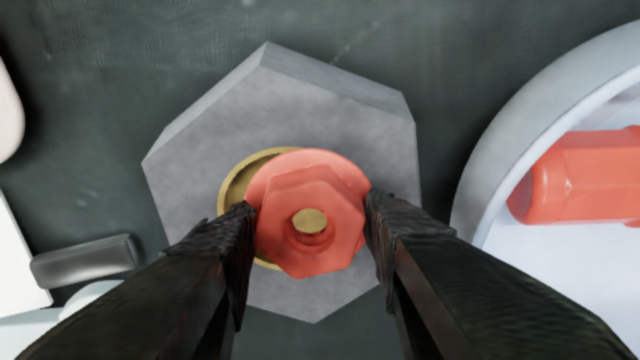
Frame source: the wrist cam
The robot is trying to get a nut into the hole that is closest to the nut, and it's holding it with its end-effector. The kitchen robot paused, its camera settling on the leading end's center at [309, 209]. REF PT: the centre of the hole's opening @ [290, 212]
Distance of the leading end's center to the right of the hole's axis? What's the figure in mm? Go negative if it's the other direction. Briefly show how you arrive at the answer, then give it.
Leading end at [309, 209], hole at [290, 212]
Gap along the axis ≈ 10.9 mm
Pushed straight in, it lands at [310, 189]
Its miss has a component of 19.0 px to the right
Scale that way ≈ 3.53 px/mm
Offset = 19.0 / 3.53 = 5.4 mm
Final answer: 5.4
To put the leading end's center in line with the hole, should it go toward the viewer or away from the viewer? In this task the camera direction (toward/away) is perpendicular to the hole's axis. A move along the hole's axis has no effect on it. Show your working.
Leading end at [309, 209], hole at [290, 212]
Gap along the axis ≈ 10.9 mm
Pushed straight in, it lands at [310, 189]
Its miss has a component of 24.4 px toward the viewer
Scale that way ≈ 3.05 px/mm
Offset = 24.4 / 3.05 = 8.0 mm
Final answer: Away
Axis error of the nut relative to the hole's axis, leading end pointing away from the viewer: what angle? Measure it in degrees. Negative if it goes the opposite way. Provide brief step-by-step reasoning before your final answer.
Leading end at [309, 209]
10 mm back along its center line: [309, 227]
If it were straight, that would be at [309, 231]
The difference has a component of 3.9 px toward the viewer
At about 3.44 px/mm, that's 3.9 / 3.44 = 1.1 mm
Its tail end leans asin(1.1 / 10) = 6° that way, so its leading end points away from the viewer
Final answer: 6
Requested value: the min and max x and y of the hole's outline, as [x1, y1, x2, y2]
[223, 152, 356, 266]
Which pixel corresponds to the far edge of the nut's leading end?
[306, 267]
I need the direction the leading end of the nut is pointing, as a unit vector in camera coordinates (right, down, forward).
[-0.01, -0.36, 0.93]
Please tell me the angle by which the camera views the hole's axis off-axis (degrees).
32°
